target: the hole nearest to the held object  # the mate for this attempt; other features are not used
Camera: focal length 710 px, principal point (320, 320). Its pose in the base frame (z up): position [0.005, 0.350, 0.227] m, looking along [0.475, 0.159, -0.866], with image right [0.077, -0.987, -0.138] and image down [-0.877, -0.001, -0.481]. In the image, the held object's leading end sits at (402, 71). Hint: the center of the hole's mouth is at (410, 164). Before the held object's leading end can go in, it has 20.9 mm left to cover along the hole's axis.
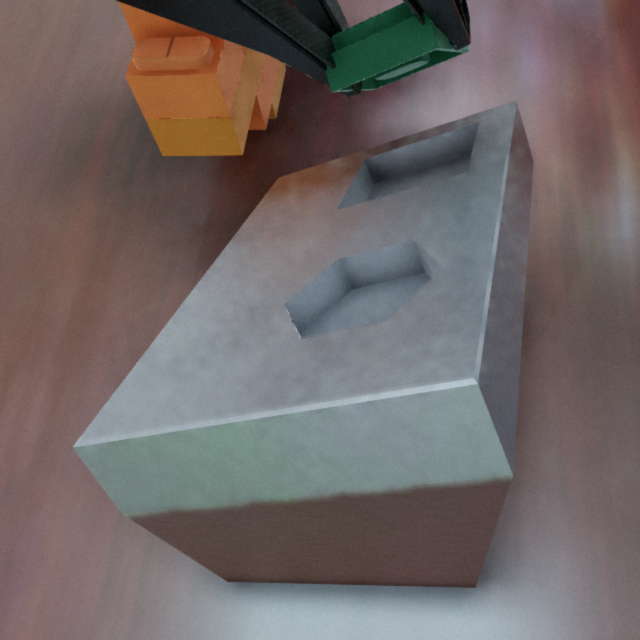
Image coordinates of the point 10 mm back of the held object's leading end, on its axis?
(391, 35)

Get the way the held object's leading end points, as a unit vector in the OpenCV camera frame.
[0.32, 0.93, 0.17]

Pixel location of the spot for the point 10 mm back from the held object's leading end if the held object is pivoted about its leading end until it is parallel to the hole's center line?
(390, 35)

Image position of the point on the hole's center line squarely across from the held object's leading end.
(383, 92)

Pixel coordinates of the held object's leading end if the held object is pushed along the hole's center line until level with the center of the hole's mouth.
(426, 139)

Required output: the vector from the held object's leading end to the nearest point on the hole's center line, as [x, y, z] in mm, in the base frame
[-15.1, 4.4, 6.8]

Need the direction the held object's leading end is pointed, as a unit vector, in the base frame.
[-0.72, -0.29, -0.64]

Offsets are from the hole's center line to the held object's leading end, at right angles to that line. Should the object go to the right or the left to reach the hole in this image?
The left

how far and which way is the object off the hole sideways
7 mm right

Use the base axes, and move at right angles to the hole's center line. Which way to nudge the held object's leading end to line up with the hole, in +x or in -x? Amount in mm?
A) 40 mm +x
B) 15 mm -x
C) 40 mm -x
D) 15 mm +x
B

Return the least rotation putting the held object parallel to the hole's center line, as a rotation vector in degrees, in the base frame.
[2, -17, 5]

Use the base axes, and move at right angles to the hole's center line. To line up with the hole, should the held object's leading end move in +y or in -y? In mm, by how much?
+y, 4 mm

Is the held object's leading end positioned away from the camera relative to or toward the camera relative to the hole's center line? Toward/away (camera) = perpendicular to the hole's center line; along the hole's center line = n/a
away

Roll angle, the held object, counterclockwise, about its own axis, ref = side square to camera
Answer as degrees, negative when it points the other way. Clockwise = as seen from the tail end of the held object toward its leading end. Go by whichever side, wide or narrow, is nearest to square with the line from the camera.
-18

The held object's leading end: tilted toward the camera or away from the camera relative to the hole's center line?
toward

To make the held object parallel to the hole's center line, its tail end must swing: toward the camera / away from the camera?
toward

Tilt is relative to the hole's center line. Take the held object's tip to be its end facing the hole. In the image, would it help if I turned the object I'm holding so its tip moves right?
Yes

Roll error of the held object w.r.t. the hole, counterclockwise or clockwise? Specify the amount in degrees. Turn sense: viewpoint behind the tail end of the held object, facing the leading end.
clockwise, 4°

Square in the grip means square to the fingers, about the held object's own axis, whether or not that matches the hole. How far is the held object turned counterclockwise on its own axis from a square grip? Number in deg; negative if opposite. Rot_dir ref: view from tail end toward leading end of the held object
0
